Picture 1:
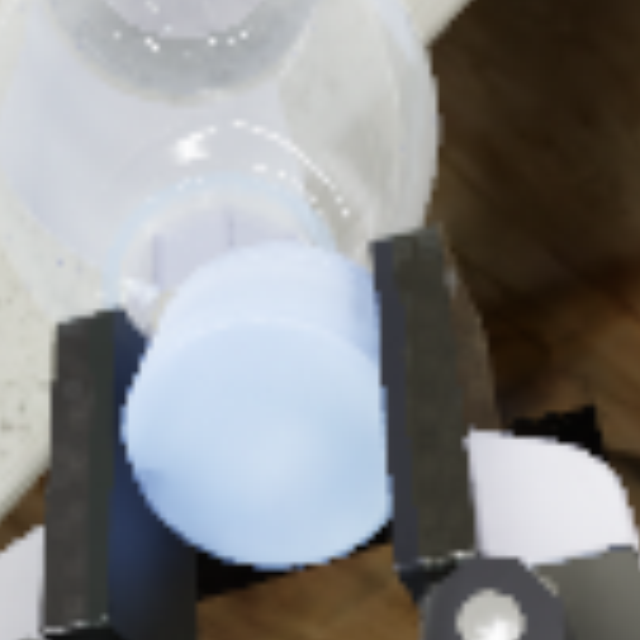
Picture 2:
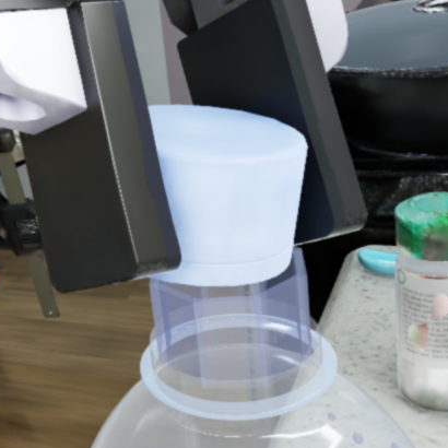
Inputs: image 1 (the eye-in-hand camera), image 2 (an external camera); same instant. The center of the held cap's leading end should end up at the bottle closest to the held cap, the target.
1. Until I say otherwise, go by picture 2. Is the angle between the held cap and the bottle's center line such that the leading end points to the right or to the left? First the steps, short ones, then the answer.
Leading end at (186, 244)
10 mm back along its center line: (194, 183)
If it were straight, that would be at (179, 184)
The difference has a component of 14.7 px to the right
At about 6.94 px/mm, that's 14.7 / 6.94 = 2.1 mm
Its back end leans asin(2.1 / 10) = 12° that way, so its leading end points to the left
So: left

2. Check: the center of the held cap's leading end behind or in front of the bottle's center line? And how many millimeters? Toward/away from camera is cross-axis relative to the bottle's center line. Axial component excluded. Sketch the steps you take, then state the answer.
Picture 2: leading end at (186, 244), bottle at (225, 266)
Picture 1: leading end at (287, 366), bottle at (230, 350)
Let g be the gap along the axis, d the offset away from picture 2's camera, and s the offset to the right in picture 2
s ≈ -5.4 mm
In picture 2 it looks 3.7 mm out along the axis: 0.9 g + 0.44 d + 0.01 s = 3.7
In picture 1 it looks 2.5 mm out along the axis: 0.48 g + 0.79 d - 0.39 s = 2.5
Solving: g = 5.6 mm, d = -2.9 mm
So: in front, 2.9 mm

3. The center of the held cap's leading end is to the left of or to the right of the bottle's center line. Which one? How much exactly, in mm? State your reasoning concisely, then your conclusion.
Leading end at (186, 244), bottle at (225, 266)
Gap along the axis ≈ 5.7 mm
Pushed straight on, it lands at (190, 277)
Its miss has a component of 36.1 px to the left
Scale that way ≈ 6.65 px/mm
Offset = 36.1 / 6.65 = 5.4 mm
So: left, 5.4 mm

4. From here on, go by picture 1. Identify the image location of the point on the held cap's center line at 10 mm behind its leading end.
(275, 409)

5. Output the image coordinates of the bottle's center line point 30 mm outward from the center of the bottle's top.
(247, 500)

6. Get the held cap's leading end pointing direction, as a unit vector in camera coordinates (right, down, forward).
[0.16, -0.42, 0.90]

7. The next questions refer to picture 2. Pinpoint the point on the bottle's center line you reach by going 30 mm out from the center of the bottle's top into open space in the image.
(207, 80)

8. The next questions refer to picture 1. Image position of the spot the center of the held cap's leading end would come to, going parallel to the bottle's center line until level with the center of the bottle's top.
(282, 342)
